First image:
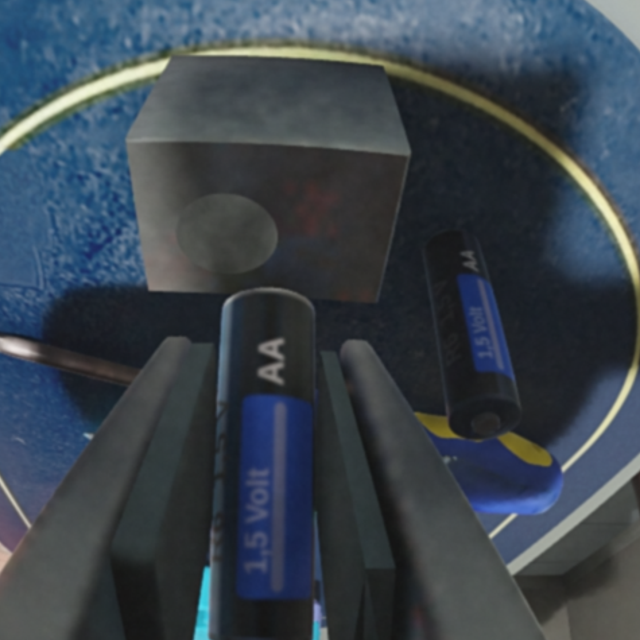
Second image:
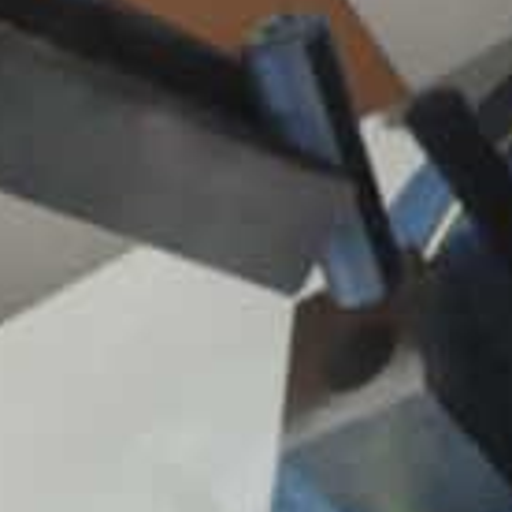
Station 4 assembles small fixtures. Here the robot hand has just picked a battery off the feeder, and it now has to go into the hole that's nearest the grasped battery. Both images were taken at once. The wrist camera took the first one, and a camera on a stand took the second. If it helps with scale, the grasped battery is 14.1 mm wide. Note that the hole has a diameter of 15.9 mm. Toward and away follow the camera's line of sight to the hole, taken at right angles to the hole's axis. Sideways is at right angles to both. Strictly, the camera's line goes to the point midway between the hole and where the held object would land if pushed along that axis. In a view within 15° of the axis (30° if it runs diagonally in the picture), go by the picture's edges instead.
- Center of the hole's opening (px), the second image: [358, 356]
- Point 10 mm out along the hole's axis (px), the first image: [218, 278]
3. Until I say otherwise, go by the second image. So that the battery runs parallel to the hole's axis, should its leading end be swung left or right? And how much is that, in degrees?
16.7 degrees right
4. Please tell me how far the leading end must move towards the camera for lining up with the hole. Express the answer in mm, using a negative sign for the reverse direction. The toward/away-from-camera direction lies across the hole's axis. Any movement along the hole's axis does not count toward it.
3.3
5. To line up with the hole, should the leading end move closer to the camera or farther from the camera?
Closer
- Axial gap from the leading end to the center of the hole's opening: 8.2 mm
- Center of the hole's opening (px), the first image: [226, 235]
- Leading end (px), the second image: [367, 283]
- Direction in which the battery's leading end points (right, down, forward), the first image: [0.02, -0.95, 0.30]
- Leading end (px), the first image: [268, 307]
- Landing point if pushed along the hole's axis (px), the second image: [391, 312]
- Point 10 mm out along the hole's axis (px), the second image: [326, 320]
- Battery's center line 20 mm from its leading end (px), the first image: [265, 434]
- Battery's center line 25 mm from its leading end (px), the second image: [326, 163]
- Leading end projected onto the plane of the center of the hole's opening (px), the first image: [271, 272]
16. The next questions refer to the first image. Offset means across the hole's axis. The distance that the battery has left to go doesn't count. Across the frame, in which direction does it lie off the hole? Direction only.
right
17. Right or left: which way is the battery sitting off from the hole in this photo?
right
